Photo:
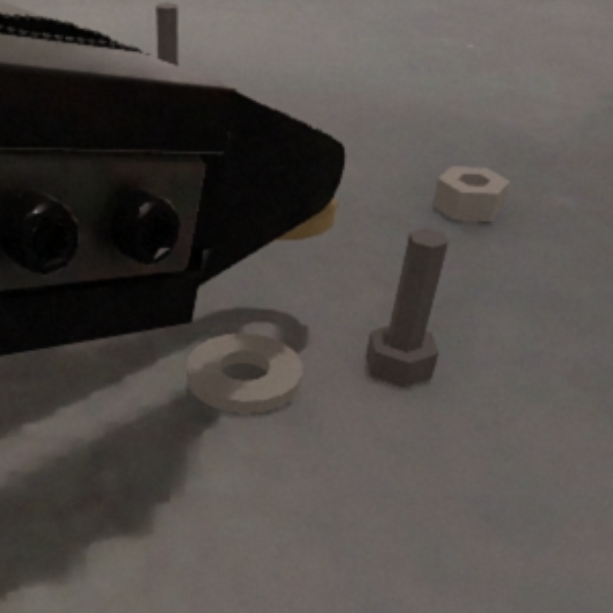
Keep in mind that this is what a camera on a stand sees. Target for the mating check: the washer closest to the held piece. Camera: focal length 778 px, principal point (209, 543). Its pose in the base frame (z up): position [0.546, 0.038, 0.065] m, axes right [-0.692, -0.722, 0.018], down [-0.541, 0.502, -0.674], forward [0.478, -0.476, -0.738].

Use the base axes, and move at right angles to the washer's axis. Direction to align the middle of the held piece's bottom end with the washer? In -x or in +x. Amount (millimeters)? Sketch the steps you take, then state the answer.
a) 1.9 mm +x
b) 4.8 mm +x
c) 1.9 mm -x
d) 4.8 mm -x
Move right ≈ -3.5 mm, along [-0.75, -0.66, 0.00]
Move away from the camera ≈ -11.3 mm, along [0.66, -0.75, 0.00]
x: -3.5 × -0.75 + -11.3 × 0.66 = -4.8 mm
Answer: d
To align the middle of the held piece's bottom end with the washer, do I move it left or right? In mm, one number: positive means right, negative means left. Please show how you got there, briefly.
Leading end at (282, 215), washer at (244, 365)
Gap along the axis ≈ 15.9 mm
Pushed straight on, it lands at (272, 322)
Its miss has a component of 25.0 px right
Scale that way ≈ 7.06 px/mm
Offset = 25.0 / 7.06 = 3.5 mm
Answer: -3.5
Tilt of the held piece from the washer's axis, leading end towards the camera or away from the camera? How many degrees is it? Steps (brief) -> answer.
If it were straight, the held piece would be seen about 65° from end-on
It's seen about 65° from end-on
Its rear end leans 65 - 65 = 0°
Answer: 0°
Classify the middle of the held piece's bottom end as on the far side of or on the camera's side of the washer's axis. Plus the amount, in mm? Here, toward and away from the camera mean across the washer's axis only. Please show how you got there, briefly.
Leading end at (282, 215), washer at (244, 365)
Gap along the axis ≈ 15.9 mm
Pushed straight on, it lands at (272, 322)
Its miss has a component of 44.7 px away from the camera
Scale that way ≈ 3.97 px/mm
Offset = 44.7 / 3.97 = 11.3 mm
Answer: far side, 11.3 mm
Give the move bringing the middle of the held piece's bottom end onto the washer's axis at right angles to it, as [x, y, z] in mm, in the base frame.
[-4.8, 10.8, 0.0]
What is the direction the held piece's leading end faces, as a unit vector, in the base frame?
[-0.01, -0.01, -1.00]
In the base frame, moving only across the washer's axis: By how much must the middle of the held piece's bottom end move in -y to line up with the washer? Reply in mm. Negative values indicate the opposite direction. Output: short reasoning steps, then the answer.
Move right ≈ -3.5 mm, along [-0.75, -0.66, 0.00]
Move away from the camera ≈ -11.3 mm, along [0.66, -0.75, 0.00]
y: -3.5 × -0.66 + -11.3 × -0.75 = 10.8 mm
Answer: -10.8
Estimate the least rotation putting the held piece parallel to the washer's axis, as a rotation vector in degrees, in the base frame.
[1, -1, 0]
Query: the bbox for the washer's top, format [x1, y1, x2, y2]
[186, 333, 302, 400]
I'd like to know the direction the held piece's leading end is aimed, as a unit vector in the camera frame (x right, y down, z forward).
[0.00, 0.68, 0.74]
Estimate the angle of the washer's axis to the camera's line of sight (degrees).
55°
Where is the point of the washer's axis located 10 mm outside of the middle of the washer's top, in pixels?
(248, 299)
